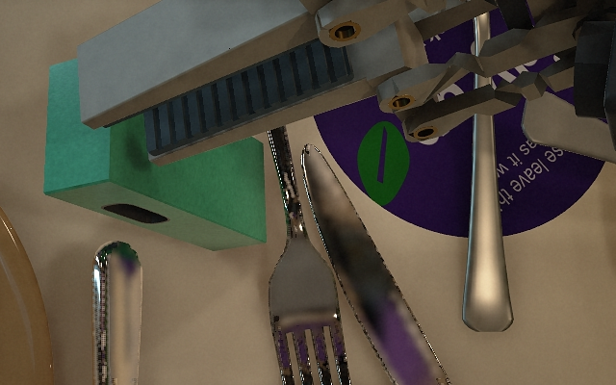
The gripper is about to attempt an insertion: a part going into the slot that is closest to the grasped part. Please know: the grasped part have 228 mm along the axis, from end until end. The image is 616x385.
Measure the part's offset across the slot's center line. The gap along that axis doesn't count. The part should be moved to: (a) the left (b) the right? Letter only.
b
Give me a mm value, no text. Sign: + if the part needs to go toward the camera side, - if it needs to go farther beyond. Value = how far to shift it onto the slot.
6.4
